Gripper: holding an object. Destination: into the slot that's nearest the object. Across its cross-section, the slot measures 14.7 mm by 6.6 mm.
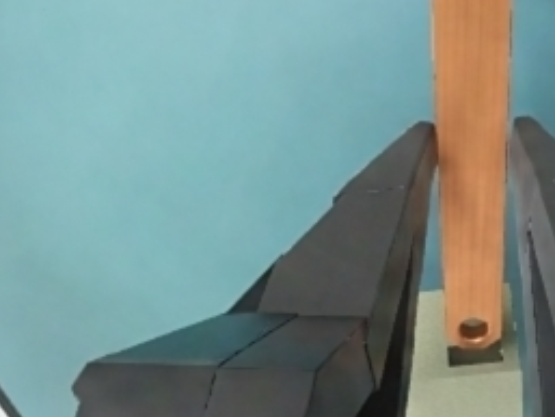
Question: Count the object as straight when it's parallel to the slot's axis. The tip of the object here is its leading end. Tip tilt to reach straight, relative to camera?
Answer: 9° away from the camera.
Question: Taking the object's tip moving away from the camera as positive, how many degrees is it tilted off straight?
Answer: -9°
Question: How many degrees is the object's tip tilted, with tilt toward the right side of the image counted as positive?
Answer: -5°
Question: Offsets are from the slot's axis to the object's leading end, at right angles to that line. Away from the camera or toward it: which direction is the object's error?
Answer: Away from the camera.
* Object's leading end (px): [473, 340]
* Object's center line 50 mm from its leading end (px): [472, 176]
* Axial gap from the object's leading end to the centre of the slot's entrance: 2 mm
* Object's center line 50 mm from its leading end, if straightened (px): [453, 200]
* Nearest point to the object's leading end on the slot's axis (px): [474, 349]
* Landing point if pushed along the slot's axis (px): [474, 345]
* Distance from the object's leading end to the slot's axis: 3 mm
